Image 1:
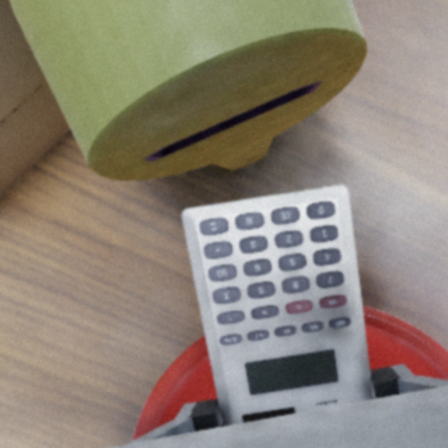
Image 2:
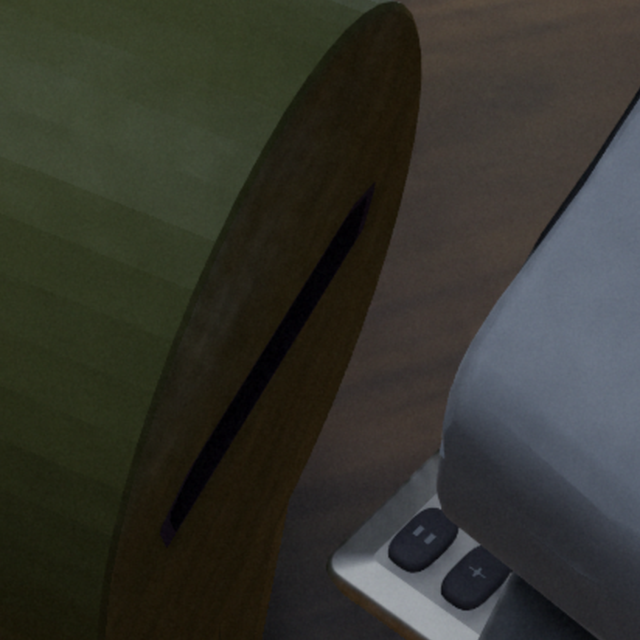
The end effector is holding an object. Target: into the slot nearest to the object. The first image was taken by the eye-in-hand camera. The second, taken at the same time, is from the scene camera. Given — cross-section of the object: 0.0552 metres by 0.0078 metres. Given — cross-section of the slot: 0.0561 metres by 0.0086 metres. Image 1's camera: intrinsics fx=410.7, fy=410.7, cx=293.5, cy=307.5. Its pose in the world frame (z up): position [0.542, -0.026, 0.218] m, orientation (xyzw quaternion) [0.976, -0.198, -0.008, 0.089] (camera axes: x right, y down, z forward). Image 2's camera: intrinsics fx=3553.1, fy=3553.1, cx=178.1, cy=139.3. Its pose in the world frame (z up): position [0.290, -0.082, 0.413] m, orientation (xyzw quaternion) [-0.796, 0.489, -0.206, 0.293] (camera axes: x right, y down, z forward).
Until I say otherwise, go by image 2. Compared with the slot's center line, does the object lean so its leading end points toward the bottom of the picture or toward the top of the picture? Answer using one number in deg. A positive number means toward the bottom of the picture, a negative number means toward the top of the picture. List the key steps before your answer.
Leading end at (461, 432)
10 mm back along its center line: (529, 479)
If it were straight, that would be at (539, 464)
The difference has a component of 17.5 px toward the bottom of the picture
At about 8.52 px/mm, that's 17.5 / 8.52 = 2.1 mm
Its back end leans asin(2.1 / 10) = 12° that way, so its leading end points toward the top of the picture
Answer: -12
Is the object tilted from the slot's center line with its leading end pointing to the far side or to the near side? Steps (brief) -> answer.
If it were straight, the object would be seen about 81° from end-on
It's seen about 73° from end-on
Its back end leans 81 - 73 = 8° to the near side, so its leading end points to the far side
Answer: Far side
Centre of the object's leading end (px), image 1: (264, 196)
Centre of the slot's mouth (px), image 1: (232, 122)
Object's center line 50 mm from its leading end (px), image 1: (287, 341)
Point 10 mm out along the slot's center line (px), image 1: (245, 152)
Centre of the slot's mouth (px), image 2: (271, 357)
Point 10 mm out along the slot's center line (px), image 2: (347, 387)
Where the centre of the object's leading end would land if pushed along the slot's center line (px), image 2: (272, 356)
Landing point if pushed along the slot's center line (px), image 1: (232, 122)
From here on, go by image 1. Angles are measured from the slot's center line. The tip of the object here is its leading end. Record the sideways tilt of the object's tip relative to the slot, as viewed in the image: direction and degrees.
Right, 14°
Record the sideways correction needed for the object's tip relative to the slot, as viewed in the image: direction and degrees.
Left, 14°
